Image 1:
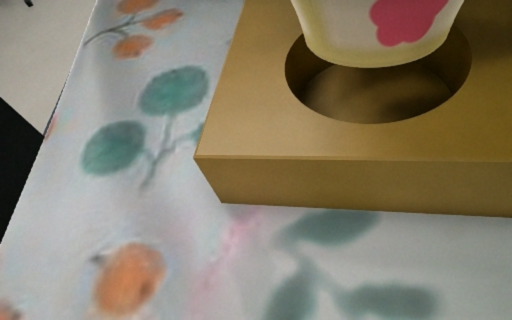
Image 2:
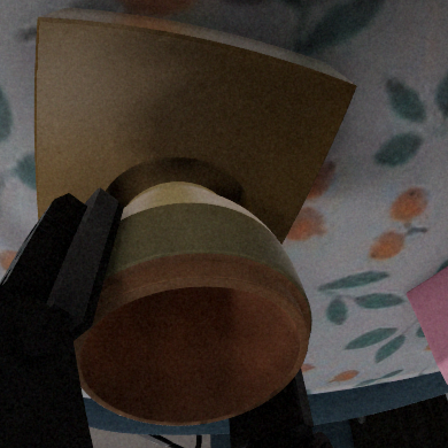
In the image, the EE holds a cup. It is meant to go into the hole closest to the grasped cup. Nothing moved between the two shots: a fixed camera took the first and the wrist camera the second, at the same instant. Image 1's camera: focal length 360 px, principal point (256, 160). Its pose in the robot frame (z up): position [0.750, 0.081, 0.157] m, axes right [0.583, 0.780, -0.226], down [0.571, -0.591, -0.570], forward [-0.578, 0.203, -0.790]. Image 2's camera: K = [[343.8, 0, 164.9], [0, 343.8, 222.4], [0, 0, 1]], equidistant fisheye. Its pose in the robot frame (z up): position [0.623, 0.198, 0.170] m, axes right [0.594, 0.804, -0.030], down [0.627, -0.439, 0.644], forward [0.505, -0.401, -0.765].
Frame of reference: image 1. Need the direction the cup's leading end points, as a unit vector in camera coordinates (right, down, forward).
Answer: [0.16, 0.73, 0.67]

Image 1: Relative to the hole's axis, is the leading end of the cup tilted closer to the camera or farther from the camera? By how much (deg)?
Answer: closer, 12°

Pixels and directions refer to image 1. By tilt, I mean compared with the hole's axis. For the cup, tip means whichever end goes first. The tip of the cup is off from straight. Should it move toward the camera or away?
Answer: away

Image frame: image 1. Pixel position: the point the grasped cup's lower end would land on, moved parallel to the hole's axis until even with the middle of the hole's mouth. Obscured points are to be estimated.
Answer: (372, 53)

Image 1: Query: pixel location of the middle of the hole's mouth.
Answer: (371, 56)

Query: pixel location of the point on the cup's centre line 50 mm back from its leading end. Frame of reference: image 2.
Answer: (189, 351)

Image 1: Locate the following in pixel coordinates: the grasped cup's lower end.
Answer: (372, 34)

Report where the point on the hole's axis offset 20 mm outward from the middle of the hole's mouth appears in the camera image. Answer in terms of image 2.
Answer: (174, 267)

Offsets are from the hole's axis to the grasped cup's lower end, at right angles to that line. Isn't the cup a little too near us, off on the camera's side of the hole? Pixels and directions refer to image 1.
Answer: No

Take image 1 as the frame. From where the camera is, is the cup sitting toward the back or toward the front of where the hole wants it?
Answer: back

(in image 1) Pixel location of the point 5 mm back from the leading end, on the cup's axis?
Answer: (373, 18)

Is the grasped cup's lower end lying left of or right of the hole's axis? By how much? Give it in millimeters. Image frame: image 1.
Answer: right, 0.1 mm

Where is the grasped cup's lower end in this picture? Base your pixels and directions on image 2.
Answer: (176, 236)

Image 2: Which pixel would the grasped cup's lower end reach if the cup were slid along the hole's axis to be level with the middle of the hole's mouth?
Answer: (176, 222)

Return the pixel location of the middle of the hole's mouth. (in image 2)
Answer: (175, 225)
